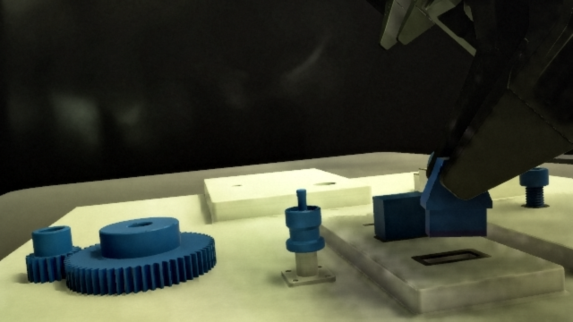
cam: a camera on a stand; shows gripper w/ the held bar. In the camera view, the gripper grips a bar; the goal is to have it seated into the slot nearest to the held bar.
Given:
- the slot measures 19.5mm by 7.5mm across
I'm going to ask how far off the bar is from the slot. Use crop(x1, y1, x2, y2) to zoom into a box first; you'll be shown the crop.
crop(380, 160, 520, 300)
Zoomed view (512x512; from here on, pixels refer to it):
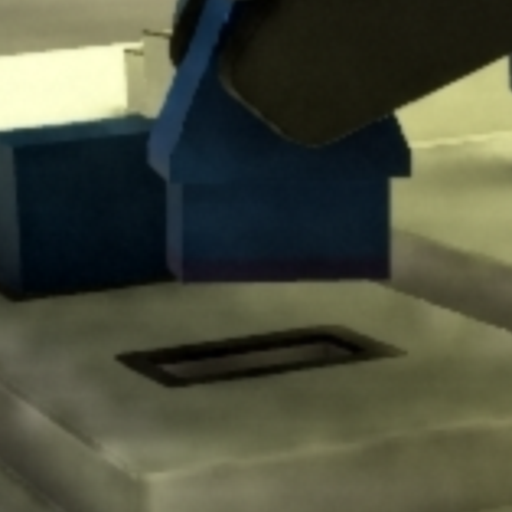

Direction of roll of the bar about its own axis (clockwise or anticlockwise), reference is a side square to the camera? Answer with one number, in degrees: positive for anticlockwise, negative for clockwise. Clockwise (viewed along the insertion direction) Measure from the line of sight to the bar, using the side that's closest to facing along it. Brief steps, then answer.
Across its leading end, its midline runs from (174, 275) to (378, 271)
Square to the camera, that would run from (172, 268) to (383, 277)
So it's rolled about 15° anticlockwise
So: 15

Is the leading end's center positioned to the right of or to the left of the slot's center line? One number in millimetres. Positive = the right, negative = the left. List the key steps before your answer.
Leading end at (276, 273), slot at (256, 354)
Gap along the axis ≈ 8.5 mm
Pushed straight in, it lands at (281, 364)
Its miss has a component of 24.7 px to the right
Scale that way ≈ 11.2 px/mm
Offset = 24.7 / 11.2 = 2.2 mm
So: 2.2

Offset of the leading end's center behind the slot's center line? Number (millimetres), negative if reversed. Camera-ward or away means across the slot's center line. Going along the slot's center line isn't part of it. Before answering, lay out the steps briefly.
Leading end at (276, 273), slot at (256, 354)
Gap along the axis ≈ 8.5 mm
Pushed straight in, it lands at (281, 364)
Its miss has a component of 9.1 px toward the viewer
Scale that way ≈ 3.02 px/mm
Offset = 9.1 / 3.02 = 3.0 mm
So: -3.0

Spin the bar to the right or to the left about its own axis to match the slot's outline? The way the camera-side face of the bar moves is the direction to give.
Right
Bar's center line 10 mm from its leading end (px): (275, 166)
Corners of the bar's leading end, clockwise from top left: (167, 266), (367, 262), (390, 280), (182, 283)
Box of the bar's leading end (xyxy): [167, 262, 390, 283]
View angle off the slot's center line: 74 degrees
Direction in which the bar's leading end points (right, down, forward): [0.04, 0.99, 0.09]
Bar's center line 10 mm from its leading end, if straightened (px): (270, 165)
